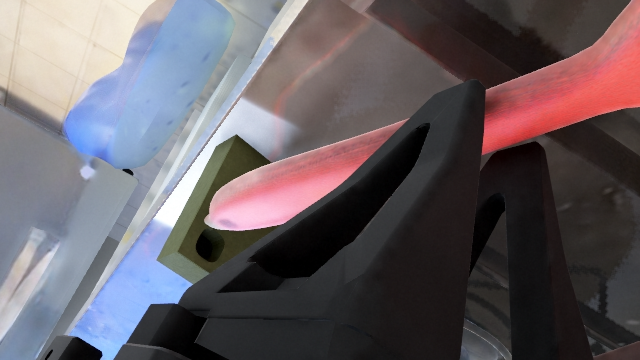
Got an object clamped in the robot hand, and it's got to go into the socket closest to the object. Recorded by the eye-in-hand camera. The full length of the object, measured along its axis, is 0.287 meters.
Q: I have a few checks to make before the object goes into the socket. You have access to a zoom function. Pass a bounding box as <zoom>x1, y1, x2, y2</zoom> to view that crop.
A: <zoom>130, 160, 270, 300</zoom>
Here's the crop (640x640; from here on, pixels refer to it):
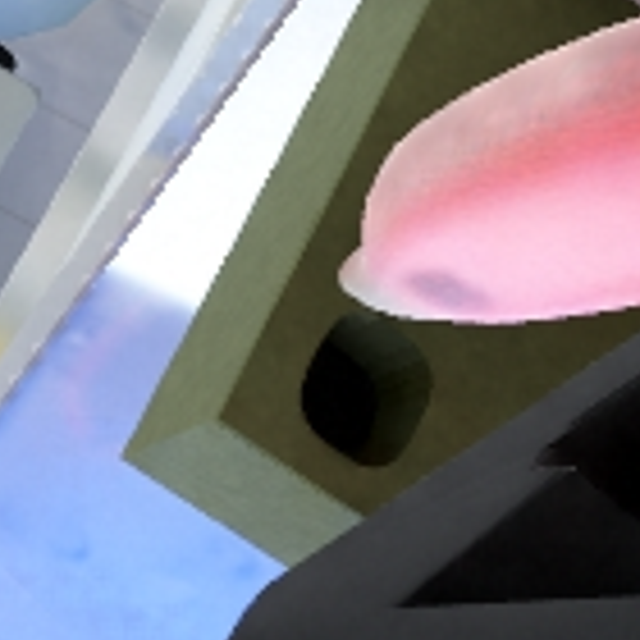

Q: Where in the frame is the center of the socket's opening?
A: (367,389)

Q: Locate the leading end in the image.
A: (361,276)

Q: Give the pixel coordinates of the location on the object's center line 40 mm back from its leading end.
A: (572,201)

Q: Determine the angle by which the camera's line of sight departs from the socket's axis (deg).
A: 34 degrees

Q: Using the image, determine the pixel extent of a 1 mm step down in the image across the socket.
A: 10.2

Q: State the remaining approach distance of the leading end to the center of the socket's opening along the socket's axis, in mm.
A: 9.9 mm

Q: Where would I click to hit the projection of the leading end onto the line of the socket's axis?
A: (422,367)

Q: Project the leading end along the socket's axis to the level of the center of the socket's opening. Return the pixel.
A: (307,300)

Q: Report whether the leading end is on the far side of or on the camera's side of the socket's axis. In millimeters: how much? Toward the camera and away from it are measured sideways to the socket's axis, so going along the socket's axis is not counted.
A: Camera's side, 2.5 mm

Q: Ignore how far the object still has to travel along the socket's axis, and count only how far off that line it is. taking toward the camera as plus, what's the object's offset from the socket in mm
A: +2.5 mm

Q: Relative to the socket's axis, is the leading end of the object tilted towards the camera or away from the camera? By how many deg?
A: Away, 7 degrees

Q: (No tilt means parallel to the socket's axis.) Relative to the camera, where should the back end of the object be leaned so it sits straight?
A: Away from the camera

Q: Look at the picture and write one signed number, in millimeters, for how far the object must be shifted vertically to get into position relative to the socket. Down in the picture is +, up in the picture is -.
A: +10.3 mm

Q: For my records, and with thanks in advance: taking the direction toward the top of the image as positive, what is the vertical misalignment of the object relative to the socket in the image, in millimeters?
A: +10.3 mm

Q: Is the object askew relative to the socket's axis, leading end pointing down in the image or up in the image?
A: Up

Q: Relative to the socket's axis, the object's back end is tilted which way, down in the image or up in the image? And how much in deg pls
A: Down, 2 degrees

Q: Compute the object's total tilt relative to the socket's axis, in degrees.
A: 7 degrees
